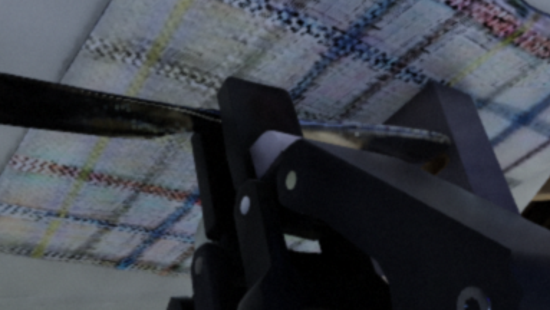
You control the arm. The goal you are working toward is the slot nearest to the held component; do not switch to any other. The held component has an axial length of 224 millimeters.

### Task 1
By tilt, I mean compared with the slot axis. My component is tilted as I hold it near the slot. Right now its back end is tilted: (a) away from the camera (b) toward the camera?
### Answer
b
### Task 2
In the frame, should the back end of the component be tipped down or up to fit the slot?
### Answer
up
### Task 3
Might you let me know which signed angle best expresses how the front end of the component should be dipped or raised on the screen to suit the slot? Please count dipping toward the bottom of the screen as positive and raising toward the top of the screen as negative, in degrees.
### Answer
+7°
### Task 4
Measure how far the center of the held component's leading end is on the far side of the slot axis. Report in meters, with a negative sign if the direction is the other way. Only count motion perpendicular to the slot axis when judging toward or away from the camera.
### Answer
-0.0054
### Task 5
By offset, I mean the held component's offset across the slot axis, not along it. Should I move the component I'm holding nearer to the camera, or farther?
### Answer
I should move it farther.
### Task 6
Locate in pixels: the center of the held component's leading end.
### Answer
(440, 151)
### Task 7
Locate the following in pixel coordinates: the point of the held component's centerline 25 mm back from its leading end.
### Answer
(399, 145)
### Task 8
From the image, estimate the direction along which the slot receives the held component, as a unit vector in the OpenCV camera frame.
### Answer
[0.82, 0.27, 0.50]
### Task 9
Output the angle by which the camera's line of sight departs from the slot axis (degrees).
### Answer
46
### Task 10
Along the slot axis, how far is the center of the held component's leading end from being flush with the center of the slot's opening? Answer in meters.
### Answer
0.0019 m
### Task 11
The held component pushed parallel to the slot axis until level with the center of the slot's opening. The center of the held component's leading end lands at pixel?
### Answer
(443, 152)
